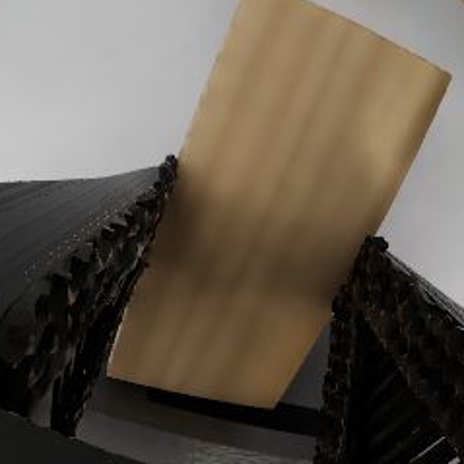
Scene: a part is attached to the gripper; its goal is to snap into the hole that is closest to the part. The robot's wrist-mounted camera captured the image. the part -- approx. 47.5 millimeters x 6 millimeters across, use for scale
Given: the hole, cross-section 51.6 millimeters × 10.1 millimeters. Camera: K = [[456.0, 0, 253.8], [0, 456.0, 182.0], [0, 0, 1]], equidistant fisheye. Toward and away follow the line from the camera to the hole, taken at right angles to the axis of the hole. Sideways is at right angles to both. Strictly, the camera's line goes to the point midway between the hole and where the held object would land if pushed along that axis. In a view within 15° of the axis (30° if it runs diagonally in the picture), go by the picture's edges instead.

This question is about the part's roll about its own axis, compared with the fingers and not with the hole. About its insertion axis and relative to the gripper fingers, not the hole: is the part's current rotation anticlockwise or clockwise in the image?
anticlockwise
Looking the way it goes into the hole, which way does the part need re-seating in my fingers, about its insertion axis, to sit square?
Clockwise
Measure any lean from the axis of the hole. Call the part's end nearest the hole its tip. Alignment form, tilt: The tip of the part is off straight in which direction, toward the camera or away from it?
The tip is off straight by 12° toward the camera.
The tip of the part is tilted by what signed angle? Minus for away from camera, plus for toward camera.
+12°
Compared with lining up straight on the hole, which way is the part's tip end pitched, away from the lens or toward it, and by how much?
Toward the lens, 12°
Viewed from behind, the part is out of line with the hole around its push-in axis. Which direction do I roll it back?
Clockwise
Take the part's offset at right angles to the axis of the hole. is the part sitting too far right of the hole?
no
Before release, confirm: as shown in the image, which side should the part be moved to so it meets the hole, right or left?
Right
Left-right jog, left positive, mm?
-13.3 mm
